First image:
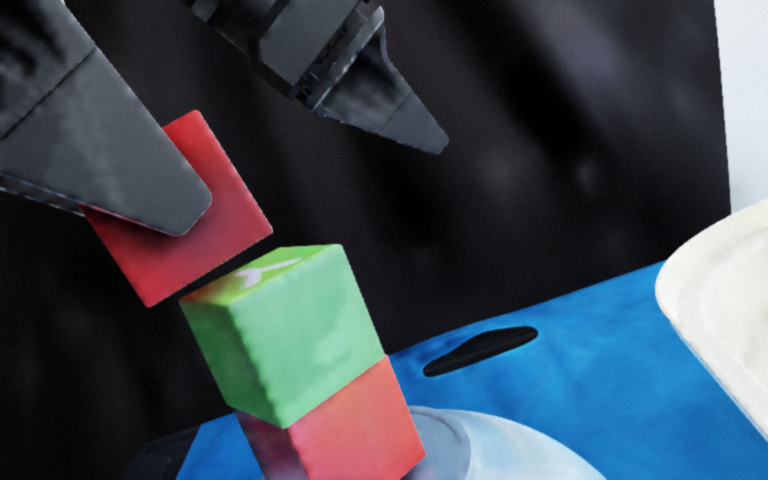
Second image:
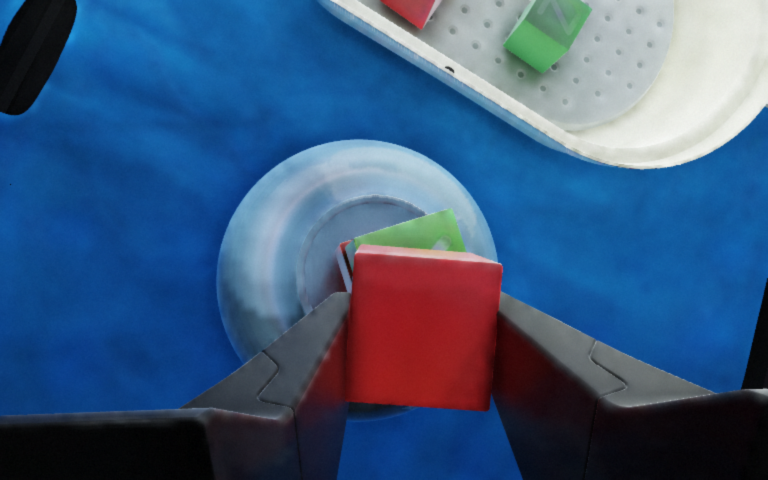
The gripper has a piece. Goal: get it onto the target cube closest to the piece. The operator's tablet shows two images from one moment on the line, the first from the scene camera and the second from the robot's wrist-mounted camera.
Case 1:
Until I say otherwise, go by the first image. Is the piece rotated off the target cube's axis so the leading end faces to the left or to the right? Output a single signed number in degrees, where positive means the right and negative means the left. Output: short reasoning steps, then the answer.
Leading end at (214, 266)
10 mm back along its center line: (189, 229)
If it were straight, that would be at (196, 226)
The difference has a component of 7.1 px to the left
At about 4.6 px/mm, that's 7.1 / 4.6 = 1.5 mm
Its back end leans asin(1.5 / 10) = 9° that way, so its leading end points to the right
So: 9

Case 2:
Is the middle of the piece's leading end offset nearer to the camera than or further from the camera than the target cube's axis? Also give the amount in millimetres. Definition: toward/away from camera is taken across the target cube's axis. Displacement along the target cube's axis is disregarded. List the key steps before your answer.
The first image: leading end at (214, 266), target cube at (257, 271)
The second image: leading end at (411, 305), target cube at (421, 274)
Let g be the gap along the axis, d the offset away from the first image's camera, and s the offset to the right in the first image
s ≈ -8.4 mm
In the first image it looks 5.0 mm out along the axis: 0.98 g + 0.2 d + 0.01 s = 5.0
In the second image it looks -3.3 mm out along the axis: 0.24 g - 0.96 d + 0.16 s = -3.3
Solving: g = 4.5 mm, d = 3.2 mm
So: 3.2 mm further

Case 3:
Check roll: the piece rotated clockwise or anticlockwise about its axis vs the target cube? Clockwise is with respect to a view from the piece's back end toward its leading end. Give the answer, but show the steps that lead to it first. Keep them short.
Across its leading end, its midline runs from (155, 302) to (270, 232)
Matched to the target cube, that would run from (157, 302) to (264, 234)
So it's rolled about 22° clockwise
So: Clockwise

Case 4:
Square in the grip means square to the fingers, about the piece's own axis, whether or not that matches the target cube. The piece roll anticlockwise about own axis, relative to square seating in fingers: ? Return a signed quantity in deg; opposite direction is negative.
-6

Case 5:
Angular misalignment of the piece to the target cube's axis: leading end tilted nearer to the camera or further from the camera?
Nearer

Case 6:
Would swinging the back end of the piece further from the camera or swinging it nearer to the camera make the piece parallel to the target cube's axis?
Nearer

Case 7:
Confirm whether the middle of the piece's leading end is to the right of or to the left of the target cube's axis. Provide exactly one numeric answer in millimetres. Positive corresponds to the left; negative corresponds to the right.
8.4
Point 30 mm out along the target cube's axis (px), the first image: (203, 147)
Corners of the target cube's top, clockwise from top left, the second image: (352, 238), (453, 206), (487, 309), (387, 345)
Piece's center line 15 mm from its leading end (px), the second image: (416, 317)
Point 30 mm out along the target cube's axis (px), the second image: (455, 271)
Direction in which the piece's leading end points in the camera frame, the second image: [-0.02, -0.05, 1.00]
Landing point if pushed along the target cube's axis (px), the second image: (407, 304)
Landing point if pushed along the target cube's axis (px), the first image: (221, 284)
